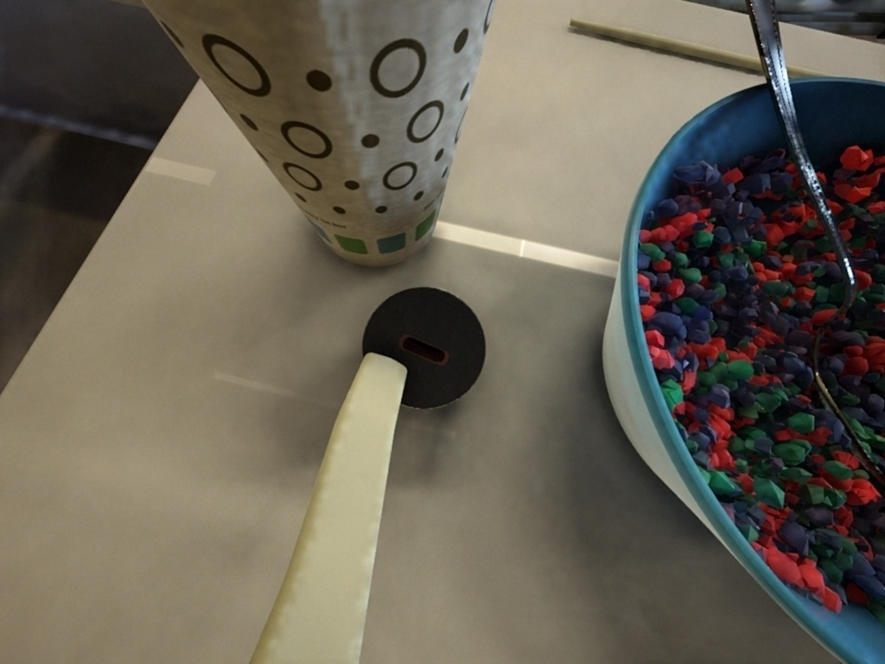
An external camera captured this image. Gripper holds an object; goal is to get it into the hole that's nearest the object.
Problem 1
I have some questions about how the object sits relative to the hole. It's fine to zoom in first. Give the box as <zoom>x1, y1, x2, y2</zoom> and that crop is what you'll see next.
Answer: <zoom>280, 270, 460, 450</zoom>
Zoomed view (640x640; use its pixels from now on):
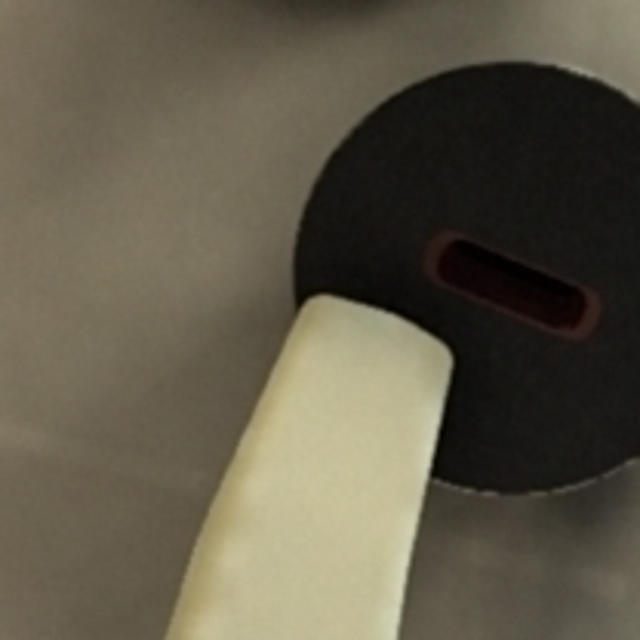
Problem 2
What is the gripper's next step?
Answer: Swing the object's rear end 10° toward the top of the picture, pivoting on its leading end. Move the object 10 mm right and 2 mm toward the top of the picture. Then push it straight in.
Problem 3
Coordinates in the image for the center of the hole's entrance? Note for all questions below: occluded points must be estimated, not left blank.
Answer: (512, 285)
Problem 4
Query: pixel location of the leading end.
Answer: (381, 325)
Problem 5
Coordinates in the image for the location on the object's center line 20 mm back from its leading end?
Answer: (331, 450)
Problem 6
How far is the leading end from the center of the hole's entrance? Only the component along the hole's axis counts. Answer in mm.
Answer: Unclear from nearly end-on: probably 0 to 7 mm. A side view would settle it.
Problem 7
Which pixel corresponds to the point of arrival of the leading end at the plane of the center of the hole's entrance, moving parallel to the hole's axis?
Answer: (392, 311)
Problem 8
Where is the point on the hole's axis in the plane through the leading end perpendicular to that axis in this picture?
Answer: (508, 298)
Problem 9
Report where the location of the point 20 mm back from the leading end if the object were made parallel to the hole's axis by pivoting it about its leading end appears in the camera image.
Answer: (328, 399)
